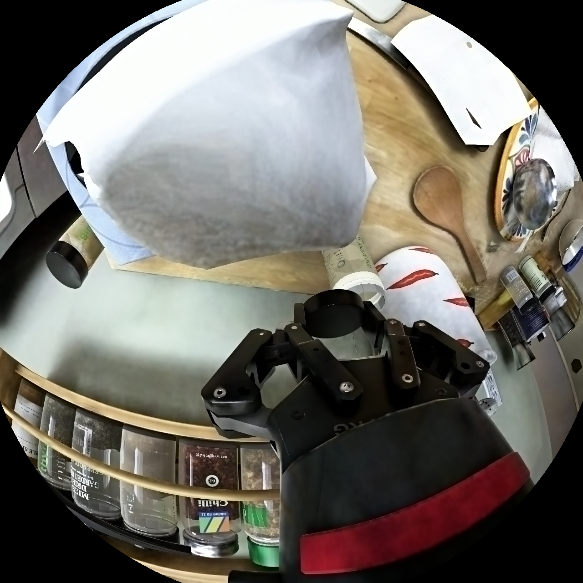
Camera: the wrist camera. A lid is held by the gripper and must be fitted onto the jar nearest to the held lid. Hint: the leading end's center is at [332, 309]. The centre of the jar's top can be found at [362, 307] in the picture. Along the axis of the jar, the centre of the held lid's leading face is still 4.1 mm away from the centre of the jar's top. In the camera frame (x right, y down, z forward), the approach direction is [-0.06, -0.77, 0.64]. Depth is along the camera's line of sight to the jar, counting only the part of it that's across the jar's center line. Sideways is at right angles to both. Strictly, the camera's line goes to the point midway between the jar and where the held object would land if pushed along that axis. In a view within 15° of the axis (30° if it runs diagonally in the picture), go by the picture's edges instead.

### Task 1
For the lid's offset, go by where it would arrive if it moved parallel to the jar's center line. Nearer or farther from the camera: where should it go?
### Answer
farther
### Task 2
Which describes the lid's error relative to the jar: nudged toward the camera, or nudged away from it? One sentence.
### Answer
It's nudged toward the camera.
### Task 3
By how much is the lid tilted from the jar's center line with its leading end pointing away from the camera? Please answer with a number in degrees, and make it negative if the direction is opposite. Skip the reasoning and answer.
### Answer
1
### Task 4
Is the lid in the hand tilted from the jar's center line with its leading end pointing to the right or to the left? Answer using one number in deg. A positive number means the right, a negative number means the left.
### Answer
1
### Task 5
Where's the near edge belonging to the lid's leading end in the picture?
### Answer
[324, 290]
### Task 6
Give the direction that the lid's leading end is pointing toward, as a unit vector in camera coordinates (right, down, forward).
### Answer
[-0.04, -0.76, 0.65]
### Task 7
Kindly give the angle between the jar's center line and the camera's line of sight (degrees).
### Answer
58°
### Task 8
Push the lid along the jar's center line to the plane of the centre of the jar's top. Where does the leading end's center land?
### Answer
[331, 305]
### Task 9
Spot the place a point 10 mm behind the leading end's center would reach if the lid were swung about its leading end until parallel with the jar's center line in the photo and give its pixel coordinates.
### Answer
[334, 320]
